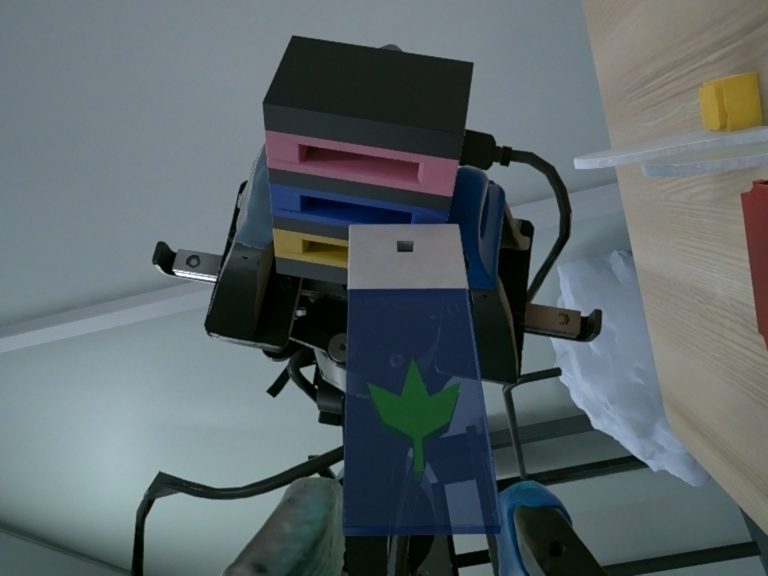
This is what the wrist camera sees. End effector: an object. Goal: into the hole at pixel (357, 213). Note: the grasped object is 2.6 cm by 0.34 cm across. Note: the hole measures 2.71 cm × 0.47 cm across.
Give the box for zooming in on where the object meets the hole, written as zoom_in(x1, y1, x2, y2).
zoom_in(200, 116, 660, 576)
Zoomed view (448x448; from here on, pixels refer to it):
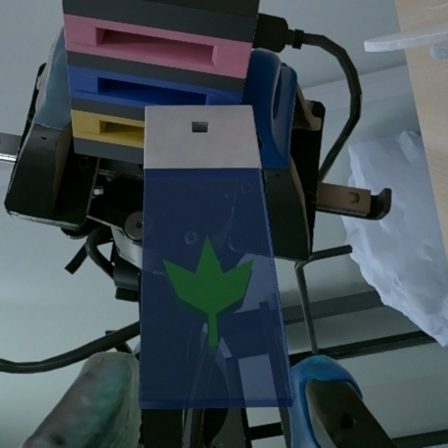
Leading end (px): [198, 109]
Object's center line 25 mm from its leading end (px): [203, 183]
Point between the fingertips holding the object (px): [216, 332]
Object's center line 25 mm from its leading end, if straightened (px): [182, 190]
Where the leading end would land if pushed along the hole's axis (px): [201, 97]

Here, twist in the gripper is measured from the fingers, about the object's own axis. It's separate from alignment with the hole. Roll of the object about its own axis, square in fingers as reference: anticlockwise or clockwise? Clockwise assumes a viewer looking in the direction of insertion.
Clockwise

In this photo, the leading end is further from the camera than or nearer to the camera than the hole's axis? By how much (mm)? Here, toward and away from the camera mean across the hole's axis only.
2.8 mm nearer

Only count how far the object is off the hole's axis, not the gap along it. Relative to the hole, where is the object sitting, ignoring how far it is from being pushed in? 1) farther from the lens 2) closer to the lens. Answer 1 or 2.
2

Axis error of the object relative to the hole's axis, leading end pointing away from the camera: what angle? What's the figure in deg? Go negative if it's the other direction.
8

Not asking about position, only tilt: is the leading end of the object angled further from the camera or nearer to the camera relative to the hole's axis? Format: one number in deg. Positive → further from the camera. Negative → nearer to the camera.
8

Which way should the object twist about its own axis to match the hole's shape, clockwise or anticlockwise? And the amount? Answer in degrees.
4° clockwise

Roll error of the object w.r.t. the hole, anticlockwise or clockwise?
Anticlockwise

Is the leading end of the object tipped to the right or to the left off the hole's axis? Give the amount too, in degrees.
9° left

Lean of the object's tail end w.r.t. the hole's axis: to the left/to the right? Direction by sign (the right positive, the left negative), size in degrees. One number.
9
